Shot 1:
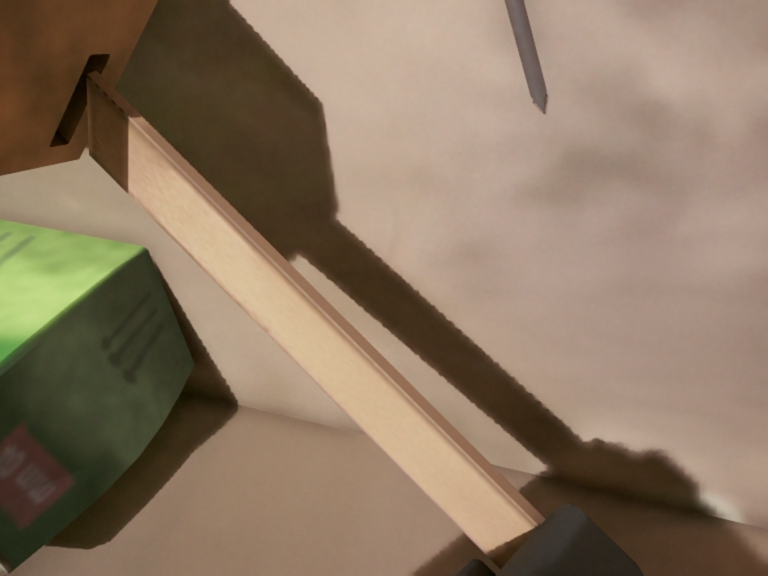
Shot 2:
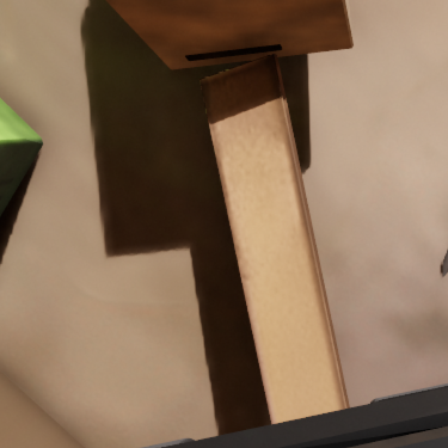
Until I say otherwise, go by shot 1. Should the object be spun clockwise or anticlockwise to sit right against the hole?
clockwise

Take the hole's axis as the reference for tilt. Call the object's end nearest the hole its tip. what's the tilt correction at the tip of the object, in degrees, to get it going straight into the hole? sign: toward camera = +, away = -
+4°

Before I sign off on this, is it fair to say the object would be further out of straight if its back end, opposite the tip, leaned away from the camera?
No

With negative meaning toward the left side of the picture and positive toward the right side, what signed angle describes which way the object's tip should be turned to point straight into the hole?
+3°

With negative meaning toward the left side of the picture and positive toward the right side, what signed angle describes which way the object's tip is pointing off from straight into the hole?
-3°
